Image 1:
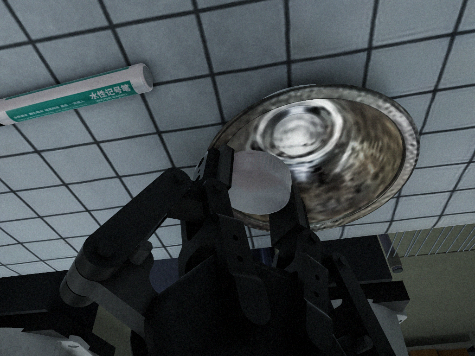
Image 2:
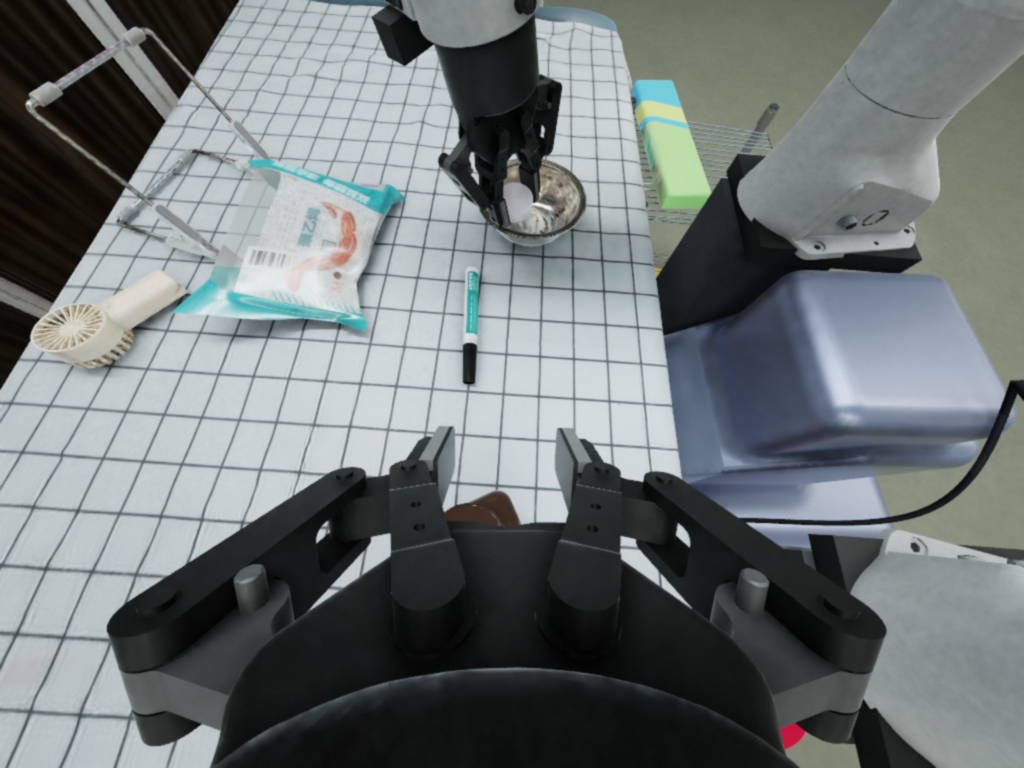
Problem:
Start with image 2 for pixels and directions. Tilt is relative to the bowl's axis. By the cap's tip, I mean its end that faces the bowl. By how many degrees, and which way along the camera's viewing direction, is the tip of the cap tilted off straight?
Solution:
12° away from the camera
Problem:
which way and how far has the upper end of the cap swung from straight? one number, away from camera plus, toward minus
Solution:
-12°
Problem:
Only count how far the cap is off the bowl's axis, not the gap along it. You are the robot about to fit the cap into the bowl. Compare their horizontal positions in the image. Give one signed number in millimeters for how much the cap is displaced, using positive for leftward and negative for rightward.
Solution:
+20 mm
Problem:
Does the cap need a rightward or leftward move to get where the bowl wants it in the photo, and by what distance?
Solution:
Rightward, 20 mm
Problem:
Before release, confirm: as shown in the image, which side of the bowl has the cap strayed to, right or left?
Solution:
Left
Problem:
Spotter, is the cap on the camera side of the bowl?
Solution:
Yes
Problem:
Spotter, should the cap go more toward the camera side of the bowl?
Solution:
No
